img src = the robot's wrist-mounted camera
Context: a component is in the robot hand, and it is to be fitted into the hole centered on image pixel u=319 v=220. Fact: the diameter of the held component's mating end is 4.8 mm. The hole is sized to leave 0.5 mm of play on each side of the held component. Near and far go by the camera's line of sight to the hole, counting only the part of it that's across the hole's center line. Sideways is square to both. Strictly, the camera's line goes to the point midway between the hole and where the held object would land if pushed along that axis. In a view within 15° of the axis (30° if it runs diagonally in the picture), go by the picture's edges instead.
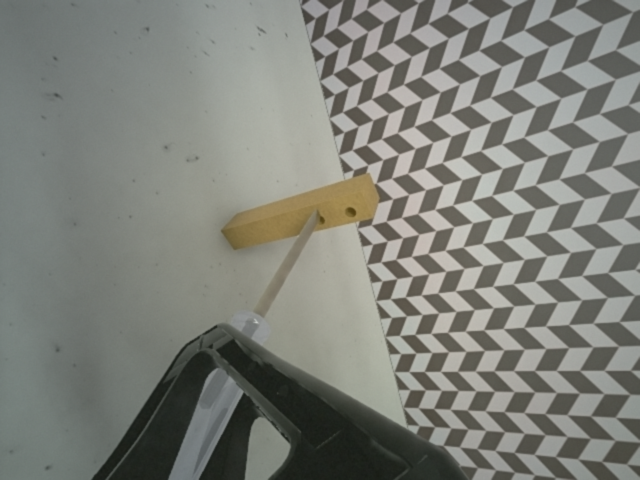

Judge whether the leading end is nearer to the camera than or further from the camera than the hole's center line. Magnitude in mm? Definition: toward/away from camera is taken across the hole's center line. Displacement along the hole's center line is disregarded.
6.1 mm nearer

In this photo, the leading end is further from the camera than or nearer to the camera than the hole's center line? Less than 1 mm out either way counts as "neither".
Nearer

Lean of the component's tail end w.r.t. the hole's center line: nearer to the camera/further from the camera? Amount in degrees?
0°

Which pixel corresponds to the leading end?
x=318, y=212

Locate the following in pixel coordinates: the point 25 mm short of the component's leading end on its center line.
x=301, y=241

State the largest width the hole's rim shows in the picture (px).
11

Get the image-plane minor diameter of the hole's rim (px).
9

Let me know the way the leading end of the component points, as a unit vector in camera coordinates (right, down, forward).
[0.31, -0.59, 0.75]

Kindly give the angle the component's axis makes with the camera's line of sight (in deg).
37

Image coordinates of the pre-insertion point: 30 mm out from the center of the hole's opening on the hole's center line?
x=299, y=255

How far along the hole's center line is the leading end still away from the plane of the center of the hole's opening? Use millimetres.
2.8 mm

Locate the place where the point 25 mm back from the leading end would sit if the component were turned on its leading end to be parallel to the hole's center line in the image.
x=301, y=241

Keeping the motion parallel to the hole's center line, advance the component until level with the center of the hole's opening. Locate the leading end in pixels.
x=320, y=209
